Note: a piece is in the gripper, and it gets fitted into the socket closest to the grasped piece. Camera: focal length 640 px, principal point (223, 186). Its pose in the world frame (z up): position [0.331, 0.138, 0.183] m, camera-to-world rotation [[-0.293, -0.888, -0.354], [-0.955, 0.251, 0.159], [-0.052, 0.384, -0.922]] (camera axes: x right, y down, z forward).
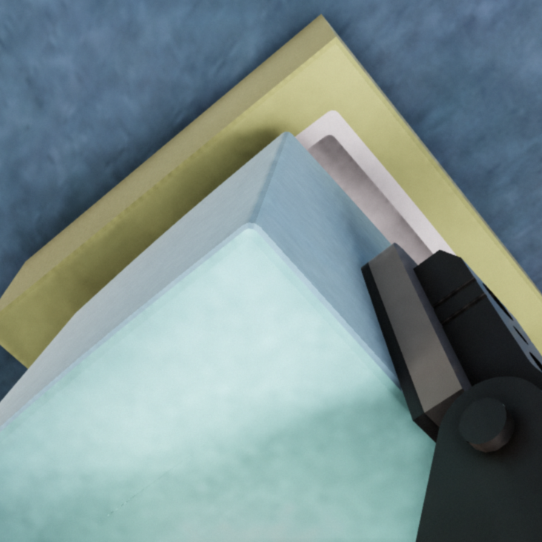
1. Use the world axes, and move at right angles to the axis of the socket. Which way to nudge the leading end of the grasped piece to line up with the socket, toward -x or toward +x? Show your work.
Move to the right ≈ 8.1 mm, along [-0.19, -0.98, 0.00]
Move further from the camera ≈ 6.8 mm, along [-0.98, 0.19, 0.00]
x: 8.1 × -0.19 + 6.8 × -0.98 = -8.2 mm
Final answer: -x
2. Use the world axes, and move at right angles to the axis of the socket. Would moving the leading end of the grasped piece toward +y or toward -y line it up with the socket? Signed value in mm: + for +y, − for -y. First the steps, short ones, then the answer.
Move to the right ≈ 8.1 mm, along [-0.19, -0.98, 0.00]
Move further from the camera ≈ 6.8 mm, along [-0.98, 0.19, 0.00]
y: 8.1 × -0.98 + 6.8 × 0.19 = -6.6 mm
Final answer: -6.6
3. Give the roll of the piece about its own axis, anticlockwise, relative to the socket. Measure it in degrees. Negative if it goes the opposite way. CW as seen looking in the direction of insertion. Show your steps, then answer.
Across its leading end, its midline runs from (172, 225) to (372, 439)
Matched to the socket, that would run from (177, 221) to (366, 442)
So it's rolled about 2° anticlockwise
Final answer: +2
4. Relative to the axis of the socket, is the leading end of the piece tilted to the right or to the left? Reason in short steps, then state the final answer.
Leading end at (274, 334)
50 mm back along its center line: (253, 479)
If it were straight, that would be at (281, 513)
The difference has a component of 24.3 px to the left
At about 6.02 px/mm, that's 24.3 / 6.02 = 4.0 mm
Its back end leans asin(4.0 / 50) = 5° that way, so its leading end points to the right
Final answer: right
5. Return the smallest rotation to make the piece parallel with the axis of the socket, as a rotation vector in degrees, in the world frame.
[3, -9, 0]
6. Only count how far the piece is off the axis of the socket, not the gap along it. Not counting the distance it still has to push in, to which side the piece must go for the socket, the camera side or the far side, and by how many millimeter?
To the far side, 6.8 mm.
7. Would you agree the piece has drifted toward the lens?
Yes
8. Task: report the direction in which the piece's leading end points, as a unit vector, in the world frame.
[-0.15, -0.05, -0.99]
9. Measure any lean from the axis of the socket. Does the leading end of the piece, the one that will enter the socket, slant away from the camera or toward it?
away
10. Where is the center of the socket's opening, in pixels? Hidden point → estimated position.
(305, 316)
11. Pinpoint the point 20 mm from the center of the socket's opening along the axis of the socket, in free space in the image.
(310, 364)
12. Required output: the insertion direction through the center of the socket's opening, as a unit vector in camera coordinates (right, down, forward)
[0.05, -0.38, 0.92]
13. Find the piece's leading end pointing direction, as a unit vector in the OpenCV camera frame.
[0.15, -0.26, 0.96]
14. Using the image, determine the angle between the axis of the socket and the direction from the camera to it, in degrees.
34
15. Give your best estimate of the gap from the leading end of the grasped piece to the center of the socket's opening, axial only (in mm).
17.0
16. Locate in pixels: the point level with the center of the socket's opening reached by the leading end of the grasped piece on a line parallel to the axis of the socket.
(273, 296)
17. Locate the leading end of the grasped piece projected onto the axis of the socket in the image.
(309, 356)
